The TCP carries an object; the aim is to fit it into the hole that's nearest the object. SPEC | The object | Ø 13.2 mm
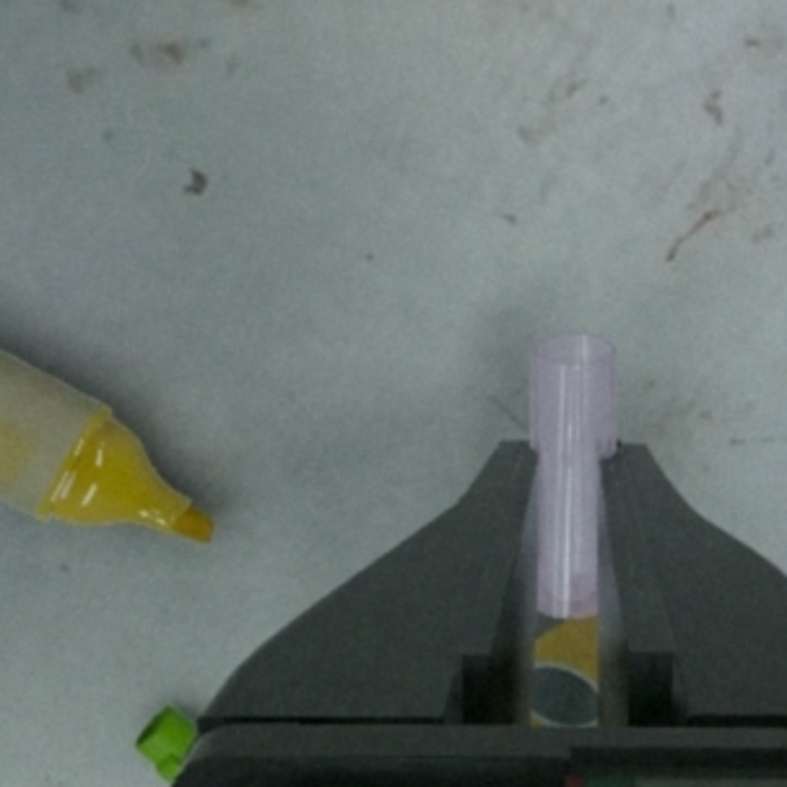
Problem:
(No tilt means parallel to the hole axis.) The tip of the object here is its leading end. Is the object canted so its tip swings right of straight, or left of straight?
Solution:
Right
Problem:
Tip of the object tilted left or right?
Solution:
Right
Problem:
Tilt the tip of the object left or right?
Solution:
Left
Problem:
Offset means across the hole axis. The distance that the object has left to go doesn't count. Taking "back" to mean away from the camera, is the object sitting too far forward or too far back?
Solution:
too far forward
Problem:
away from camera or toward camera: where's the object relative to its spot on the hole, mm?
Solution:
toward camera, 3 mm
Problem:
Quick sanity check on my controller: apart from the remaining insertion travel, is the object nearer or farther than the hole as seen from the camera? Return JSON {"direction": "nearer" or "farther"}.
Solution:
{"direction": "nearer"}
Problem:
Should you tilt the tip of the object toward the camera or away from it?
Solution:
toward
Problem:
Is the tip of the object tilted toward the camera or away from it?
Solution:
away
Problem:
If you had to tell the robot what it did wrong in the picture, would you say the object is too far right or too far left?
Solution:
I'd say it's too far left.
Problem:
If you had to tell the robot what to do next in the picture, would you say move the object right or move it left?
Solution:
I'd say move it right.
